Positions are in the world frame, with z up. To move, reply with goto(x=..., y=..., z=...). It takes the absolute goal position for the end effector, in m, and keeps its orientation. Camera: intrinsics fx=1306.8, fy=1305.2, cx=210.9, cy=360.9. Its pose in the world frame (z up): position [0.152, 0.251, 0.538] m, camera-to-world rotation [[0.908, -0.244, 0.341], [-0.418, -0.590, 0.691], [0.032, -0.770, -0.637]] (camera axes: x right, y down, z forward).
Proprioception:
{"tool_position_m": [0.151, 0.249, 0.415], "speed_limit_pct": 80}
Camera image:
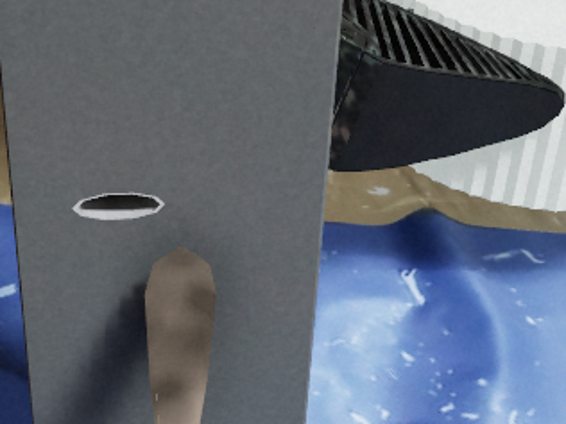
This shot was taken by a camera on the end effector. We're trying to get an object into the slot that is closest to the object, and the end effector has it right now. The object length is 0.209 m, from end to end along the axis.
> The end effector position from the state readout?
[0.151, 0.249, 0.415]
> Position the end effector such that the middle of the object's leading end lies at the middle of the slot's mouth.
goto(x=0.144, y=0.254, z=0.420)
